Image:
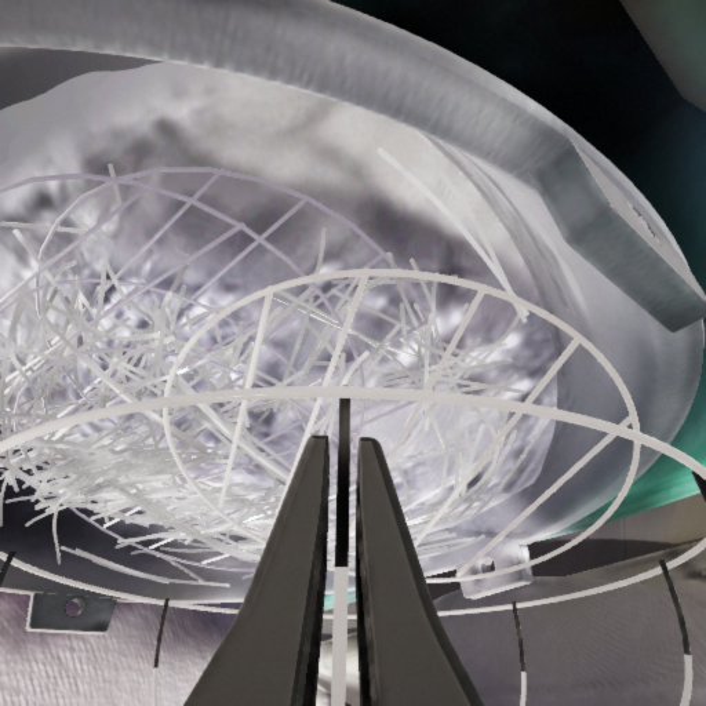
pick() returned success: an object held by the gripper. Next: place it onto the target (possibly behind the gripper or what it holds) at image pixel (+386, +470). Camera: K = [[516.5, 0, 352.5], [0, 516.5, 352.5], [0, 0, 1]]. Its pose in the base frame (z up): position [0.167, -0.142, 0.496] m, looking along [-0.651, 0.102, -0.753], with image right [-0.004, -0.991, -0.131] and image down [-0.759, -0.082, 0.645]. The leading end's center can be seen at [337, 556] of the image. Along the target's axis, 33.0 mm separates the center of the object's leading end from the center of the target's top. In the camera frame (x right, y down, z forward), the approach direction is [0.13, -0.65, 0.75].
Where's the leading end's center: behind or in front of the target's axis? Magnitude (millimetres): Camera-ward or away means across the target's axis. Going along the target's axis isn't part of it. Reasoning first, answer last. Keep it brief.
Leading end at [337, 556], target at [386, 470]
Gap along the axis ≈ 33.0 mm
Pushed straight on, it lands at [349, 483]
Its miss has a component of 18.2 px away from the viewer
Scale that way ≈ 1.44 px/mm
Offset = 18.2 / 1.44 = 12.6 mm
Answer: 12.6 mm behind
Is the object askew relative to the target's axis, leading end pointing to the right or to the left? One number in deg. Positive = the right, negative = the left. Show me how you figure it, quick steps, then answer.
Leading end at [337, 556]
30 mm back along its center line: [335, 648]
If it were straight, that would be at [324, 641]
The difference has a component of 11.8 px to the right
At about 2.96 px/mm, that's 11.8 / 2.96 = 4.0 mm
Its tail end leans asin(4.0 / 30) = 8° that way, so its leading end points to the left
Answer: -8
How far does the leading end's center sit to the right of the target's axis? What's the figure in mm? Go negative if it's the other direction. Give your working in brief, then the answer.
Leading end at [337, 556], target at [386, 470]
Gap along the axis ≈ 33.0 mm
Pushed straight on, it lands at [349, 483]
Its miss has a component of 34.9 px to the left
Scale that way ≈ 2.41 px/mm
Offset = 34.9 / 2.41 = 14.5 mm
Answer: -14.5
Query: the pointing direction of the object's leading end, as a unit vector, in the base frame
[0.24, 0.12, -0.96]
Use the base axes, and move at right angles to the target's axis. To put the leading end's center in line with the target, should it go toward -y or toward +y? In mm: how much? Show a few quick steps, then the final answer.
Move to the right ≈ 14.5 mm, along [-0.06, -1.00, 0.00]
Move away from the viewer ≈ -12.6 mm, along [-1.00, 0.06, 0.00]
y: 14.5 × -1.0 + -12.6 × 0.06 = -15.3 mm
Answer: 15.3 mm -y
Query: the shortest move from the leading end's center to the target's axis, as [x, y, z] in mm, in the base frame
[11.6, -15.3, 0.0]
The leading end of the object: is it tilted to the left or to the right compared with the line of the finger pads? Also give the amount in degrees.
0°
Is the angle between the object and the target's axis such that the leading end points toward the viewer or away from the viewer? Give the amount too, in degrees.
14° toward
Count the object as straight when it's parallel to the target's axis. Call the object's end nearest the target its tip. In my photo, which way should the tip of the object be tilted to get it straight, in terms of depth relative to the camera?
Away from the camera
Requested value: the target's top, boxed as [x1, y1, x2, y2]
[161, 271, 641, 582]
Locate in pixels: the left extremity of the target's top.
[163, 438]
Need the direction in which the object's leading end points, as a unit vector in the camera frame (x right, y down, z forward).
[0.01, -0.82, 0.58]
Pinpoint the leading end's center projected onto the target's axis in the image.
[379, 545]
